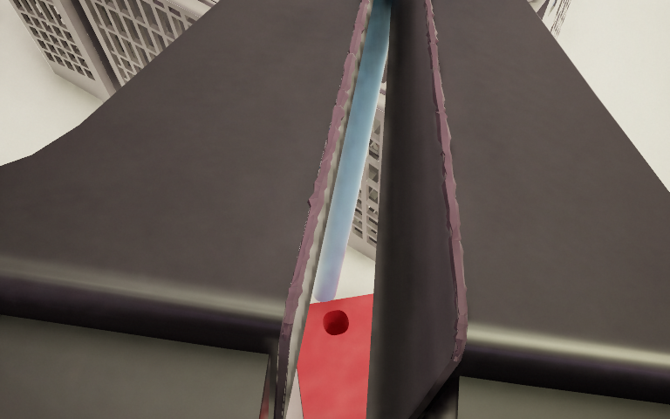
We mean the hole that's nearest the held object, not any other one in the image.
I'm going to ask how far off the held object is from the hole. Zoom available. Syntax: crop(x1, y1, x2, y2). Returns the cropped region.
crop(260, 250, 390, 380)
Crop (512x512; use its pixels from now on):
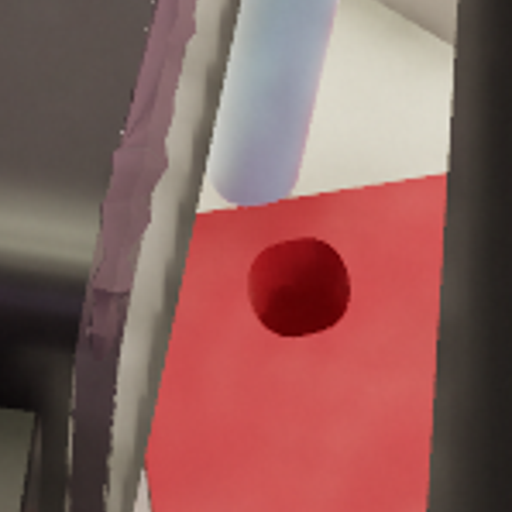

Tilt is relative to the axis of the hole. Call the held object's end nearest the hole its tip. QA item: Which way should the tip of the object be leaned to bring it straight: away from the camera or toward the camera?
The tip should be leaned 4° toward the camera.

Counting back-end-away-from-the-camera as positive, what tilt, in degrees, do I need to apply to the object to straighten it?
4 degrees

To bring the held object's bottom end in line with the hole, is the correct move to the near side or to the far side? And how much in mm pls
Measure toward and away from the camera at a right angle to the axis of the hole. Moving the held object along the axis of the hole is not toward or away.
7.4 mm to the near side

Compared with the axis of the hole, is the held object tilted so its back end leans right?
yes

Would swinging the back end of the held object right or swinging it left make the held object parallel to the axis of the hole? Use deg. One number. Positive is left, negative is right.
6

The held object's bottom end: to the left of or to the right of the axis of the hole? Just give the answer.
left

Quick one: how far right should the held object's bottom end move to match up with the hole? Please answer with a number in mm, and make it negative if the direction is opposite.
2.3
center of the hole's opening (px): (299, 287)
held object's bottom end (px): (252, 167)
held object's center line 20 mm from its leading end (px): (268, 84)
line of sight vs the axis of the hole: 19 degrees
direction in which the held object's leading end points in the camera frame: [-0.07, 0.42, 0.91]
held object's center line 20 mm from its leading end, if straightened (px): (236, 70)
